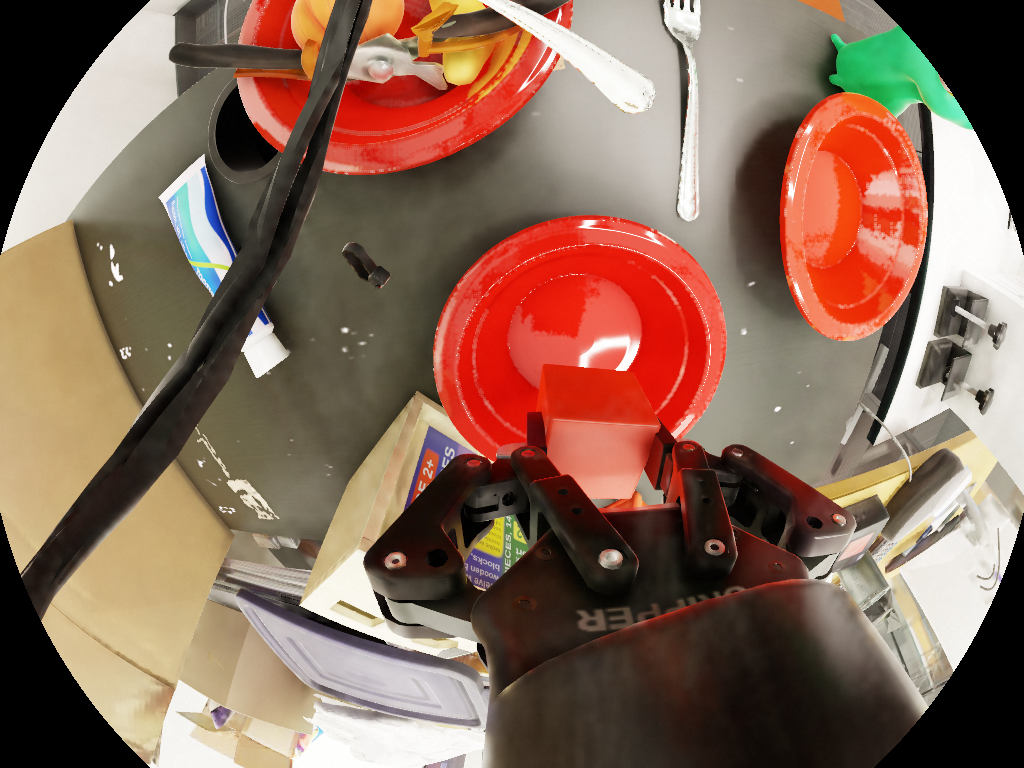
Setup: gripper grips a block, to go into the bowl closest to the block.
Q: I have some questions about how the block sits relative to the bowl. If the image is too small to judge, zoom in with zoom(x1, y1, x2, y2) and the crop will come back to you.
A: zoom(320, 120, 790, 590)
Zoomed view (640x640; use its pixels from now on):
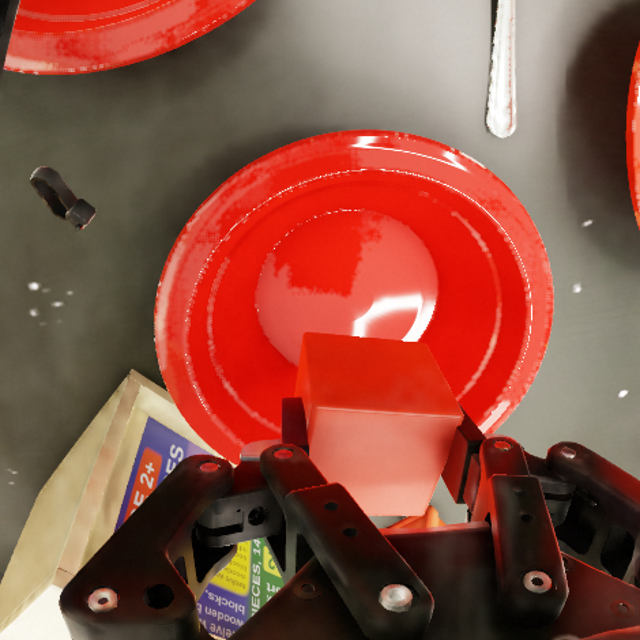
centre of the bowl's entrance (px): (366, 350)
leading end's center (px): (355, 387)
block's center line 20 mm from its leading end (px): (363, 419)
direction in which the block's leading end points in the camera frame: [0.01, -0.51, 0.86]
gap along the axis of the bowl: 20.3 mm
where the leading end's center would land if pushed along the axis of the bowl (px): (348, 359)
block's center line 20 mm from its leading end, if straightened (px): (363, 420)

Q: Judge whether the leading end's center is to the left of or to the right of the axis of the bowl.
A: left

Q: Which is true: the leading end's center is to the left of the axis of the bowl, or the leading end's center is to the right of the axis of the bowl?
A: left

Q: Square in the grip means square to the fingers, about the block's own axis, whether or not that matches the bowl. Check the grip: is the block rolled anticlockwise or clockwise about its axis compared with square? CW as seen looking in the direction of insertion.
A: clockwise

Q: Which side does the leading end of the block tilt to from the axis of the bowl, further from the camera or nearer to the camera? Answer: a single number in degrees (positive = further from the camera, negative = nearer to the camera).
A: 1.8
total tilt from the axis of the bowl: 1.8°
